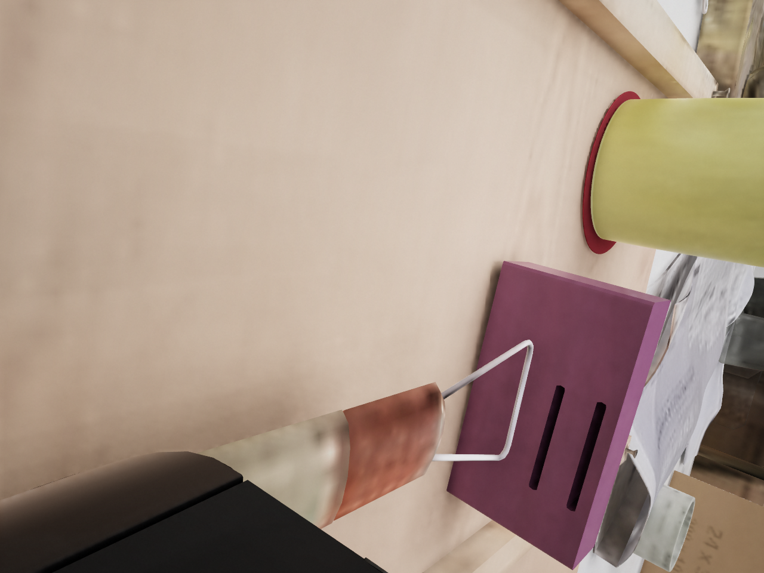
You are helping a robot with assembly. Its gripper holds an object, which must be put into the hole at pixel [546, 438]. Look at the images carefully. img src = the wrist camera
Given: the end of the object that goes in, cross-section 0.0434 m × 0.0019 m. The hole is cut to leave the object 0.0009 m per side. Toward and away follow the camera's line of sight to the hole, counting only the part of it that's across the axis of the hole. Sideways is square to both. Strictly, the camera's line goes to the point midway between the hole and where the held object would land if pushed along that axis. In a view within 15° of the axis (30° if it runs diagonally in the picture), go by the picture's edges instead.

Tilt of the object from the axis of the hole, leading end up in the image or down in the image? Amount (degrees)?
up, 1 degree

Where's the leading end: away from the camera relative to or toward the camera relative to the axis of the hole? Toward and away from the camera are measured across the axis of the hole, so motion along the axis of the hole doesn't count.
toward

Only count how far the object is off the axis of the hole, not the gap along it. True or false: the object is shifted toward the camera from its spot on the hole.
True

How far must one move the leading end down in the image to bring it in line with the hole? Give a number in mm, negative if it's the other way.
16.3

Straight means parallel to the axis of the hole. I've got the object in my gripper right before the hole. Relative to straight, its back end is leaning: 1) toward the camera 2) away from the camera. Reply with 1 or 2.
2

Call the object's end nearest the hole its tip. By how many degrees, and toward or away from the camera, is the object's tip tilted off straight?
3 degrees, toward the camera.
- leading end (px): x=520, y=398
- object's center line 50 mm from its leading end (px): x=431, y=437
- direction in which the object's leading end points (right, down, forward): [0.67, -0.05, 0.74]
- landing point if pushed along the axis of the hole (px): x=560, y=383
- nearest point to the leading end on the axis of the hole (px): x=505, y=461
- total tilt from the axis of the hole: 3 degrees
